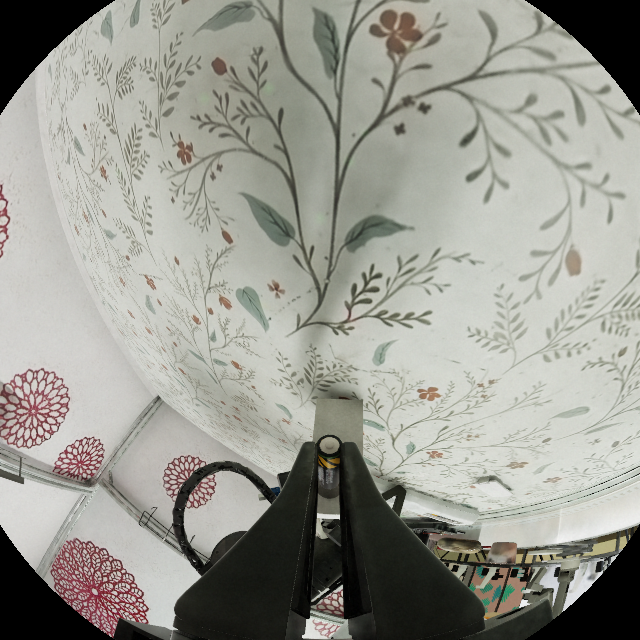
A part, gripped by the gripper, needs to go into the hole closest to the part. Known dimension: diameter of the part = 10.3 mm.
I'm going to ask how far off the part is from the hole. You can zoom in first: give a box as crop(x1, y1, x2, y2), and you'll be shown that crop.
crop(280, 420, 380, 520)
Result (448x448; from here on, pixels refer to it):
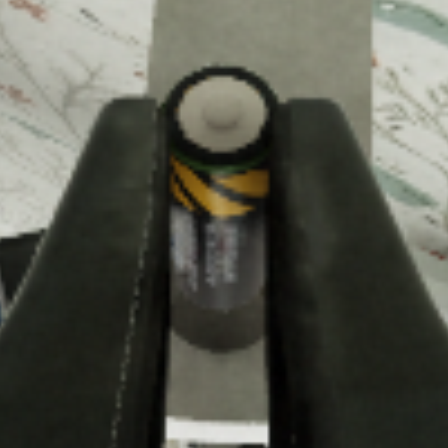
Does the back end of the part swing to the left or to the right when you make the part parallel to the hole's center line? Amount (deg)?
Right, 0.4 deg
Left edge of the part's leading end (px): (175, 272)
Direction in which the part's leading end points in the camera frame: [0.03, 0.81, 0.59]
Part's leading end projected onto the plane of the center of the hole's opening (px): (219, 294)
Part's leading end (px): (220, 271)
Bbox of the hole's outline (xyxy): [160, 239, 283, 352]
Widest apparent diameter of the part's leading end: 90 px
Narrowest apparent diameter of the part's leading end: 80 px
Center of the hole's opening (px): (222, 295)
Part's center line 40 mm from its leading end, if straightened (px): (225, 182)
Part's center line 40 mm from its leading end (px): (221, 129)
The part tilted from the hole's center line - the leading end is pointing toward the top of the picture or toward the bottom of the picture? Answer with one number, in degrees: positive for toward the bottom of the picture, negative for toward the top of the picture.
7.2
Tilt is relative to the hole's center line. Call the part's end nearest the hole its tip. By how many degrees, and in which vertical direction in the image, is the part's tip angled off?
7.2° down
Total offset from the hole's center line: 0.4 mm
